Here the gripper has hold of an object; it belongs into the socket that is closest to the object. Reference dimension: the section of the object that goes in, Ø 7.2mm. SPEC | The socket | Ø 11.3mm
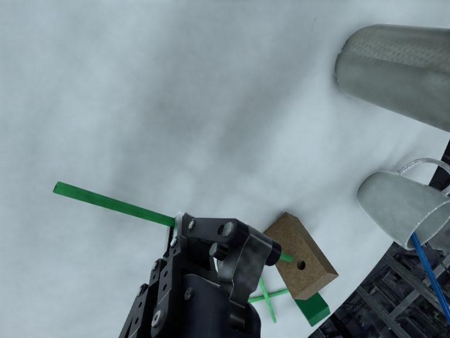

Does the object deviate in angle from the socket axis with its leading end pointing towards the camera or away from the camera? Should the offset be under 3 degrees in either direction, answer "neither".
neither
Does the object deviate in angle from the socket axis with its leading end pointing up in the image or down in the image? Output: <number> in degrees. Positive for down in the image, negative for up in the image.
1
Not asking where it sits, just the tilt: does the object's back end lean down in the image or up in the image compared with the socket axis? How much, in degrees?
1 degree up
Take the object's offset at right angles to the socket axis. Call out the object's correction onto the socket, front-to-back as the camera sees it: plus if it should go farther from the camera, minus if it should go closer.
-9.1 mm
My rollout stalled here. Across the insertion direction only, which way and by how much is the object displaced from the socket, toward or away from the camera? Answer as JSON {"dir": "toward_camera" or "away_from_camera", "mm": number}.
{"dir": "away_from_camera", "mm": 9.1}
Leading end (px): [290, 258]
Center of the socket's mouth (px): [301, 264]
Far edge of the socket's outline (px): [296, 263]
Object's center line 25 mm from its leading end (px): [278, 255]
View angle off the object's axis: 32 degrees
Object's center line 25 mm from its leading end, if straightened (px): [278, 255]
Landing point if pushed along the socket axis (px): [294, 260]
